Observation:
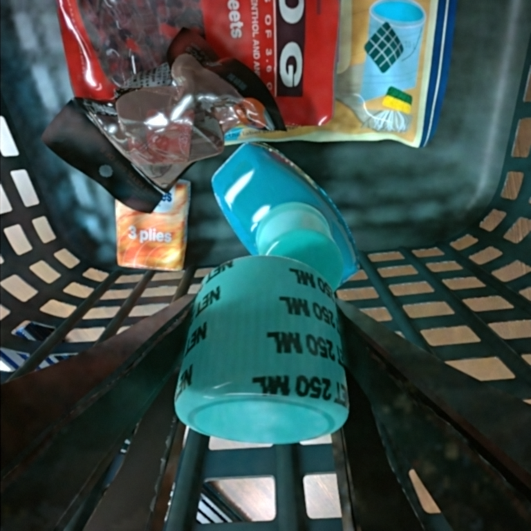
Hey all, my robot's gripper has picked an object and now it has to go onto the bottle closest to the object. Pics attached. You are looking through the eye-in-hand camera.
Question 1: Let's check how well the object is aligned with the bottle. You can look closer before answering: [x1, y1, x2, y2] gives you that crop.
[130, 140, 440, 450]
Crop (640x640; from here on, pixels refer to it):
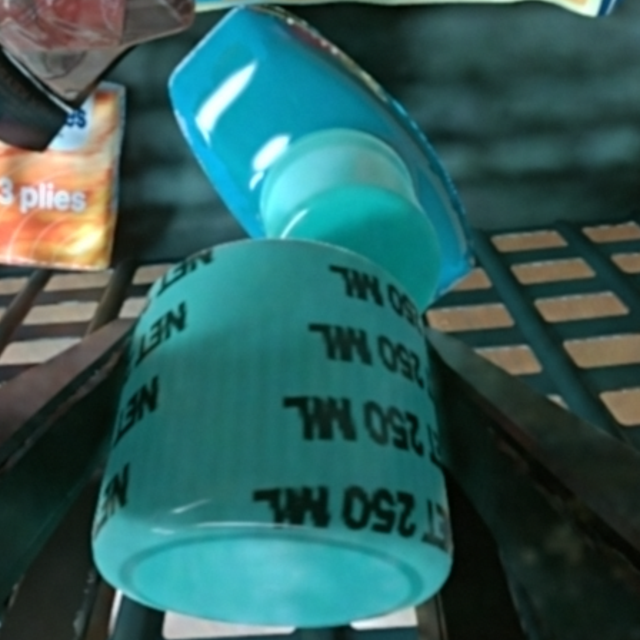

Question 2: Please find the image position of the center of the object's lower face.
(280, 330)

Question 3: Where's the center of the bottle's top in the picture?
(354, 273)

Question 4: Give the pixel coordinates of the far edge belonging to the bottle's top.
(360, 348)

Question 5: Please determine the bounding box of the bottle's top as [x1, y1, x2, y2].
[266, 189, 443, 348]

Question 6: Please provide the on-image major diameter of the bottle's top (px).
178

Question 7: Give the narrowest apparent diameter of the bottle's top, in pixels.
156

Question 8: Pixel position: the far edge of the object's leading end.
(297, 402)

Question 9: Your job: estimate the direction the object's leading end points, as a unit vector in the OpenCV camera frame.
[0.03, -0.71, 0.70]

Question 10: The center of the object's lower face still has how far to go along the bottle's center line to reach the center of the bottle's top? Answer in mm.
10.8 mm

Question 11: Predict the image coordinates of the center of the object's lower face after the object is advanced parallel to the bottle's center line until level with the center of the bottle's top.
(280, 290)

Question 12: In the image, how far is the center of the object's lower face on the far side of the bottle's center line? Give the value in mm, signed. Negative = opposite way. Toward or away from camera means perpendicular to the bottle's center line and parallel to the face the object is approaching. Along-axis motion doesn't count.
1.3

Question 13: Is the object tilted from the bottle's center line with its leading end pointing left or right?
right

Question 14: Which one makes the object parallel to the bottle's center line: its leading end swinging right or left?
left

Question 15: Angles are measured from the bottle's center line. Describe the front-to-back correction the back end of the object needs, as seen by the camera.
Leaning toward the camera

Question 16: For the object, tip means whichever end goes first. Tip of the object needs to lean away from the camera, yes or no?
Yes

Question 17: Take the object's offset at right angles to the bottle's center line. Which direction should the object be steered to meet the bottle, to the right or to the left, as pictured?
It should be steered to the right.

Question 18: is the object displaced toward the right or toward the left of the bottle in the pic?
toward the left
